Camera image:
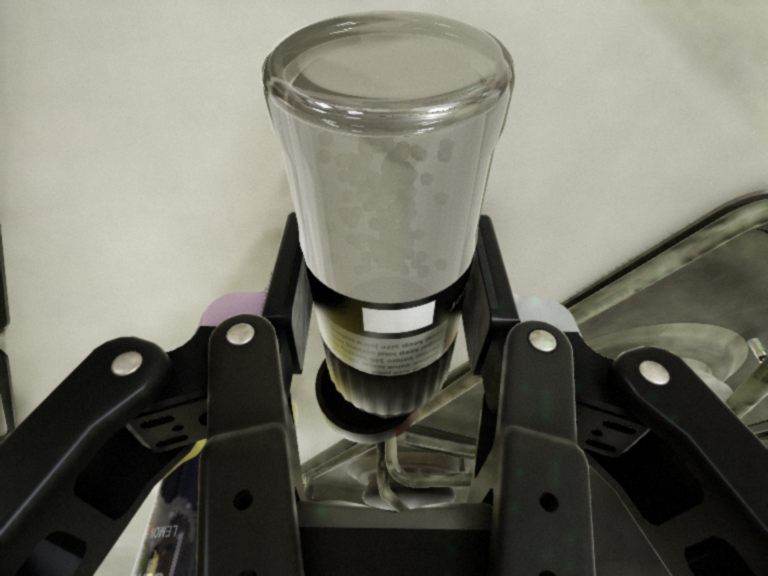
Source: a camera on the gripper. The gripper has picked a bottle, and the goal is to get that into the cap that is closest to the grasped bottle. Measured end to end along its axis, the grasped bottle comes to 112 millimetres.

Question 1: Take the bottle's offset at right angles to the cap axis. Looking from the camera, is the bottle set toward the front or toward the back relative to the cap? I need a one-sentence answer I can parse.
It is set toward the front.
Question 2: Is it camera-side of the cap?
Yes.
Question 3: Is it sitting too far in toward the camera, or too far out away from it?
Too far in toward the camera
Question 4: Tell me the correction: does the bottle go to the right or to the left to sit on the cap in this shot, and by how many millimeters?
To the left, 8 millimeters
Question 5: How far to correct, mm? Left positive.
8 mm
